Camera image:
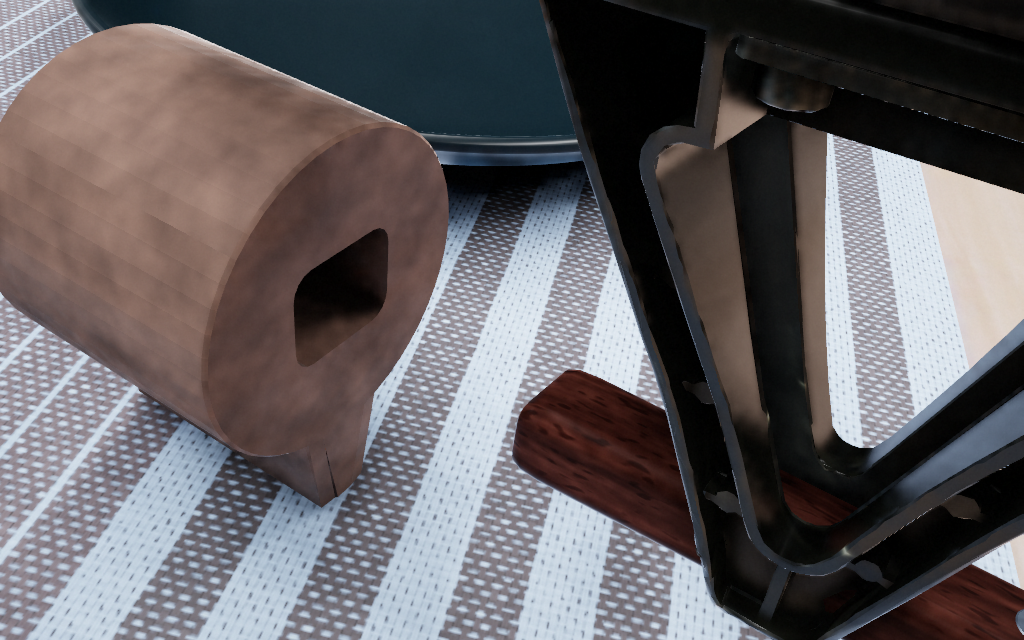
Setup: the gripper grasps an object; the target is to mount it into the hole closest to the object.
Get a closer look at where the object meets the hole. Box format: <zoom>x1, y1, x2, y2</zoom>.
<zoom>200, 90, 720, 610</zoom>
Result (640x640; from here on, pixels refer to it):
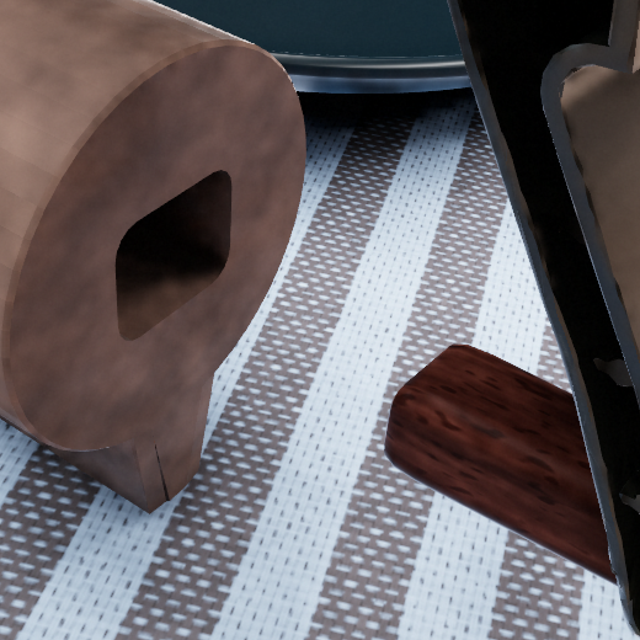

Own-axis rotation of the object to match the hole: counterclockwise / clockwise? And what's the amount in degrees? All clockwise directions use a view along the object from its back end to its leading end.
7° counterclockwise

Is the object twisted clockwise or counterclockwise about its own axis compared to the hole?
Clockwise

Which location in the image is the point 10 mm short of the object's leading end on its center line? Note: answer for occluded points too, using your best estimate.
(495, 437)

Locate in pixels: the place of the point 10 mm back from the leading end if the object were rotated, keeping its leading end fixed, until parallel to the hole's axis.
(495, 438)

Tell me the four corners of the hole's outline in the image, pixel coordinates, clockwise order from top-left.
(113, 236), (232, 159), (229, 270), (119, 352)

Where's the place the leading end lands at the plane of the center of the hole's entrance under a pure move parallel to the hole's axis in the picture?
(180, 271)

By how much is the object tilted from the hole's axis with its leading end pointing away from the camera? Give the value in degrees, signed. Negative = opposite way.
+1

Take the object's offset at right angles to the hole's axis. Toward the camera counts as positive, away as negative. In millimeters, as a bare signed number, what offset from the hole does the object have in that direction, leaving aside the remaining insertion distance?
-2.6

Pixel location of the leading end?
(415, 396)

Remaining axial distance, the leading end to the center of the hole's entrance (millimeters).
33.3 mm

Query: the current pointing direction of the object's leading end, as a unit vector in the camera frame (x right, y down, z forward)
[-0.83, -0.40, 0.40]

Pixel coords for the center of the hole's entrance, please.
(176, 255)
